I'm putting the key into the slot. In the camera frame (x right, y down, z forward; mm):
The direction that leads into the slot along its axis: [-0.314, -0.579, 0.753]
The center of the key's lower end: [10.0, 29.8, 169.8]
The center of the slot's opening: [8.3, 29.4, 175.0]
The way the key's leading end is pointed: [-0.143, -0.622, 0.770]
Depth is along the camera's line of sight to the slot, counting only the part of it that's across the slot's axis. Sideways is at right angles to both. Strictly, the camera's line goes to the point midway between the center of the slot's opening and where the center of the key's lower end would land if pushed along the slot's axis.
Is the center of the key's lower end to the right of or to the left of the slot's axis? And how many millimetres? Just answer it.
1.1 mm right

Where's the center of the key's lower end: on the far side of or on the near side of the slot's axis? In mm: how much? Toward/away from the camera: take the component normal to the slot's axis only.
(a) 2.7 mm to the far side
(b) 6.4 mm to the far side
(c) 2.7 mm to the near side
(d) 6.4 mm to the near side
c

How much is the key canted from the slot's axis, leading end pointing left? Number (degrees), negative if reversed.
-10
